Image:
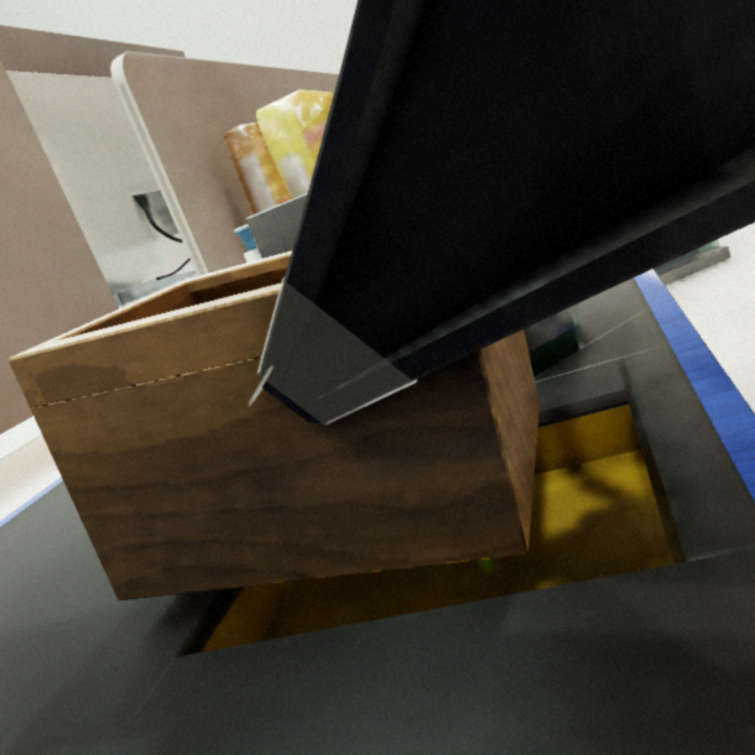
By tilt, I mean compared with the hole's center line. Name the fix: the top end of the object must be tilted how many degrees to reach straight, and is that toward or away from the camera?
2 degrees away from the camera
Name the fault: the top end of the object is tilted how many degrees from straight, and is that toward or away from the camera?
2 degrees toward the camera
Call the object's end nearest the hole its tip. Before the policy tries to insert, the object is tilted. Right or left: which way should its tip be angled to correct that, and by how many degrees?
Right, 5 degrees
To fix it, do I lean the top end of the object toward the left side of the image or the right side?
Left side
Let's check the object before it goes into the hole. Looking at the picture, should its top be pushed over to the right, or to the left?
Left
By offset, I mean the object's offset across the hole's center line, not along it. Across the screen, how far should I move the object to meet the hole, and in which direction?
10.1 mm to the right
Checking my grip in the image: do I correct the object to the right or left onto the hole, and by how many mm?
Right, 10.1 mm
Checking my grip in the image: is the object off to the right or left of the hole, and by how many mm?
Left, 10.1 mm
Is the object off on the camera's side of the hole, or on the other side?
the other side
